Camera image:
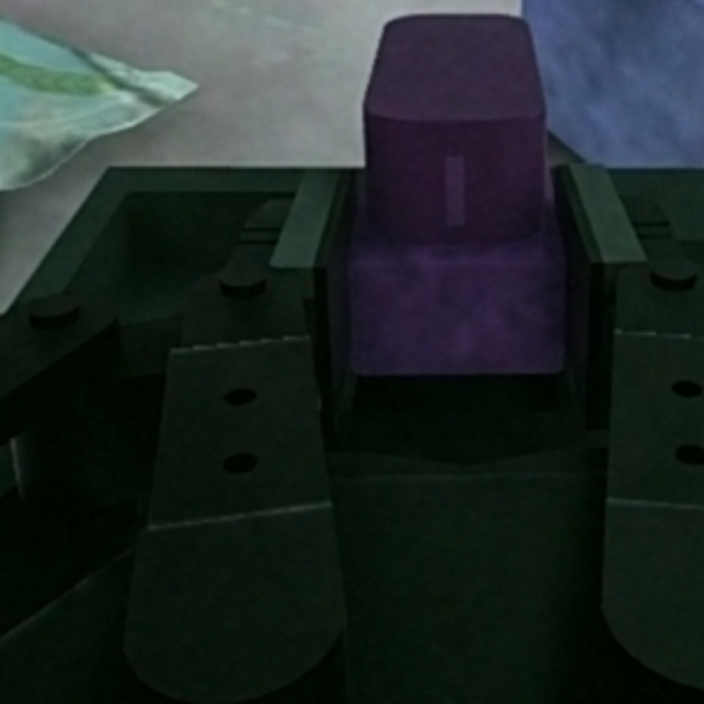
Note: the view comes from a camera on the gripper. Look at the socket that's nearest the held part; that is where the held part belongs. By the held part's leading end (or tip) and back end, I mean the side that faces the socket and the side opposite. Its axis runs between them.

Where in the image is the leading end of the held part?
(458, 269)
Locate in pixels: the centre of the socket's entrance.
(456, 283)
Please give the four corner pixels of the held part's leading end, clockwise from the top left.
(382, 193), (536, 192), (564, 374), (349, 376)
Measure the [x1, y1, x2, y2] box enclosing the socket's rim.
[330, 191, 574, 411]
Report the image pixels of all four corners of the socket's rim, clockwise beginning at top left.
(373, 191), (546, 192), (574, 411), (330, 410)
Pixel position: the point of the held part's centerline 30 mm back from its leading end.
(456, 99)
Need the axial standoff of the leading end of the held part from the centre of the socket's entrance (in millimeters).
3.9 mm
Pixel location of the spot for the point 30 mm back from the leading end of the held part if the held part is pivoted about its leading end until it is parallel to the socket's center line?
(457, 103)
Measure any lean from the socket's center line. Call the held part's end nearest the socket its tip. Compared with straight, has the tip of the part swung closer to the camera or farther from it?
closer
